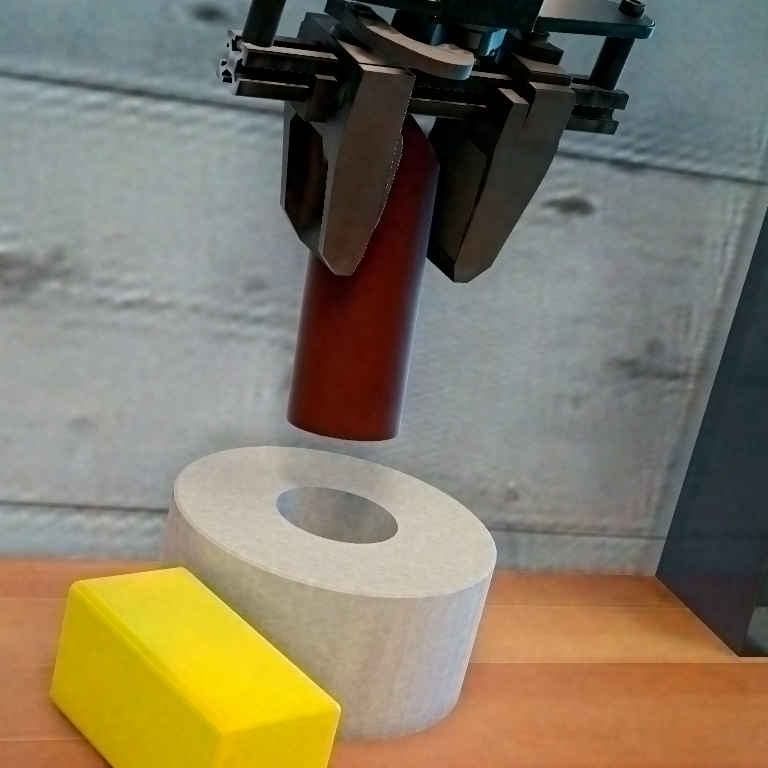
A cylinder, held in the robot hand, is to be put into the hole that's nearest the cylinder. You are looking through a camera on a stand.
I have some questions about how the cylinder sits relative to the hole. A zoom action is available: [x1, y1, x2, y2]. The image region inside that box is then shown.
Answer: [180, 190, 590, 600]
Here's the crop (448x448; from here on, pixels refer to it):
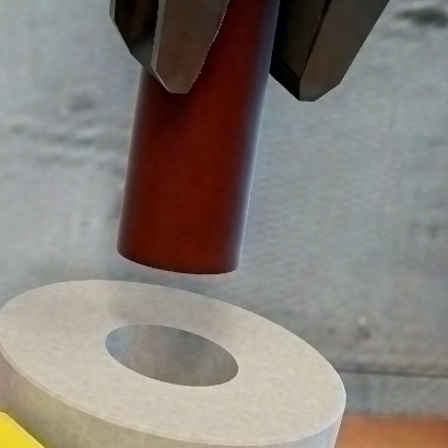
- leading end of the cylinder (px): [177, 258]
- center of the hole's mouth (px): [171, 354]
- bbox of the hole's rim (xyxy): [104, 324, 238, 386]
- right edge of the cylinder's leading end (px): [239, 267]
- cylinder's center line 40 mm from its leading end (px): [203, 75]
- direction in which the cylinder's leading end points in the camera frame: [-0.14, 0.97, 0.21]
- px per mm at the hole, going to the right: 4.7
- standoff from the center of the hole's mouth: 19.6 mm
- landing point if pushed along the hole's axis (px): [158, 339]
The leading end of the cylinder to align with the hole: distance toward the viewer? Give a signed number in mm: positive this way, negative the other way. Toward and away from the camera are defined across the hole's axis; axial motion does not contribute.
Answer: 6.1
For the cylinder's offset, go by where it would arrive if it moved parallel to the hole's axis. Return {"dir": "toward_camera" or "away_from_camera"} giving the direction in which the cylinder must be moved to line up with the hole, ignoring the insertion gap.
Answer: {"dir": "toward_camera"}
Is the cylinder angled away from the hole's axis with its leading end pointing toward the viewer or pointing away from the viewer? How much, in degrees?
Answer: toward, 7°
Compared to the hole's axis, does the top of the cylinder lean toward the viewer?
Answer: no
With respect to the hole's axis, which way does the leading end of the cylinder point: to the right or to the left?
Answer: right
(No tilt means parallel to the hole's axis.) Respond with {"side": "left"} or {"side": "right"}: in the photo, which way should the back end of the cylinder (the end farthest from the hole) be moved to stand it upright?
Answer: {"side": "right"}
